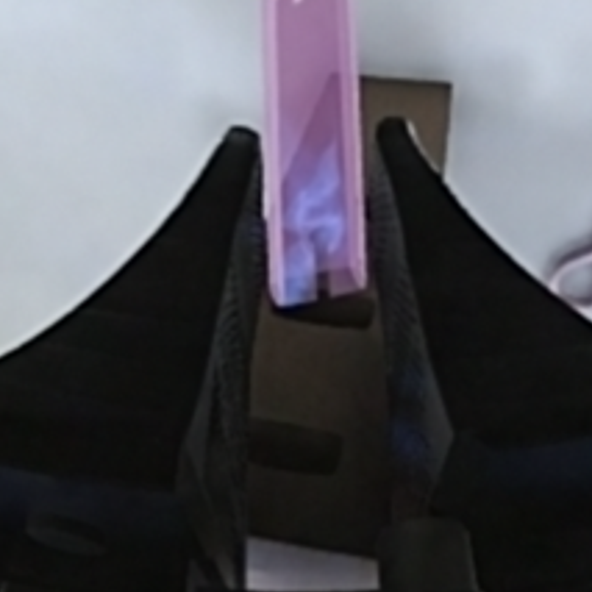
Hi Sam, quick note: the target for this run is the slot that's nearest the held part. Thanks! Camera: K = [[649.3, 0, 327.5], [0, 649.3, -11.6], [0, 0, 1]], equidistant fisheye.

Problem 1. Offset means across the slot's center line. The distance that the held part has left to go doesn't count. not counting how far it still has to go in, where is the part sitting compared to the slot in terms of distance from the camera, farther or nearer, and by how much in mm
farther, 1.7 mm
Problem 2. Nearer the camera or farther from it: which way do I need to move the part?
Nearer the camera.
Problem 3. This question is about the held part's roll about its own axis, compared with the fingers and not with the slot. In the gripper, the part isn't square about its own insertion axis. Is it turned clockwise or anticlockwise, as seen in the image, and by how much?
anticlockwise, 15°
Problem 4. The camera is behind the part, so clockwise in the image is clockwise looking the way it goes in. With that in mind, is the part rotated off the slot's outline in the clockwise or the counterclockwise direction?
It's rotated off in the counterclockwise direction.
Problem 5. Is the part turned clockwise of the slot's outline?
No.
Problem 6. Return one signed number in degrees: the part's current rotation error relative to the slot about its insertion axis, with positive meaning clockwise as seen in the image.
-28
